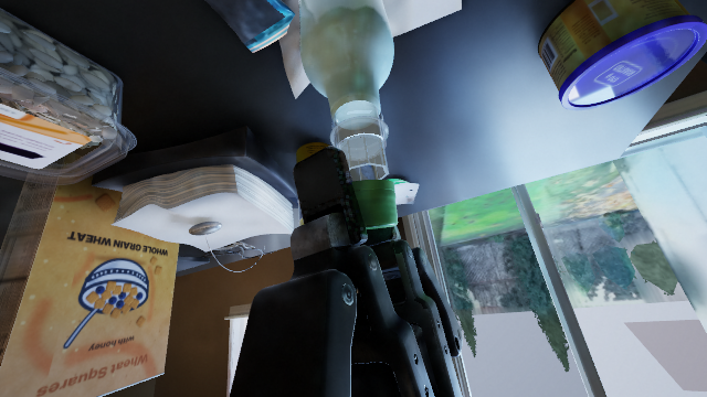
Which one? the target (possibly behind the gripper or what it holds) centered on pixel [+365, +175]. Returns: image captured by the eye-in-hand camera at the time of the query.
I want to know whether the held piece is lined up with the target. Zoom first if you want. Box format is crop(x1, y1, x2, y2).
crop(300, 160, 420, 280)
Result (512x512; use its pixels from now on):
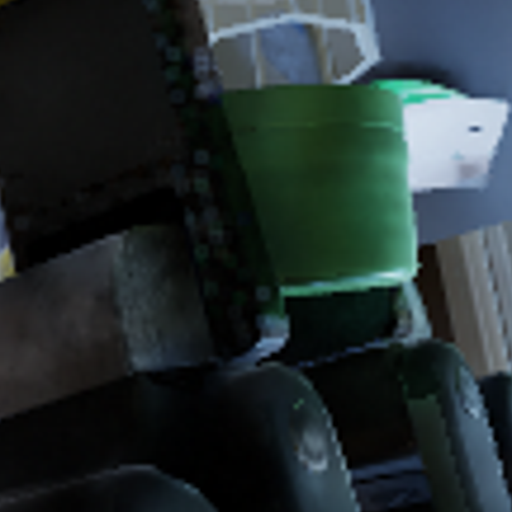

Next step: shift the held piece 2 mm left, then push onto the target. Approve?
Not yet. That move goes the wrong way. Tilt the held piece's tail end 2° right and 12° to the near side, pivoting on its leading end. Shift the held piece 2 mm right. Then slide it straight on.
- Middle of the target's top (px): (277, 64)
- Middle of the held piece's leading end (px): (267, 114)
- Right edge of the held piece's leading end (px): (401, 100)
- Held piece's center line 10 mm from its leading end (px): (277, 216)
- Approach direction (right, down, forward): [-0.11, -0.93, 0.36]
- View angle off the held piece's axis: 79°
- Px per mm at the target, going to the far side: 4.4
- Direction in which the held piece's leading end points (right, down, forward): [-0.09, -0.98, 0.15]
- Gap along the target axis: 5 mm
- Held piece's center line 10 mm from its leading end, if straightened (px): (281, 211)
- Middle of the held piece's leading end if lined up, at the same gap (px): (284, 113)
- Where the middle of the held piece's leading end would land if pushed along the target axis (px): (260, 65)
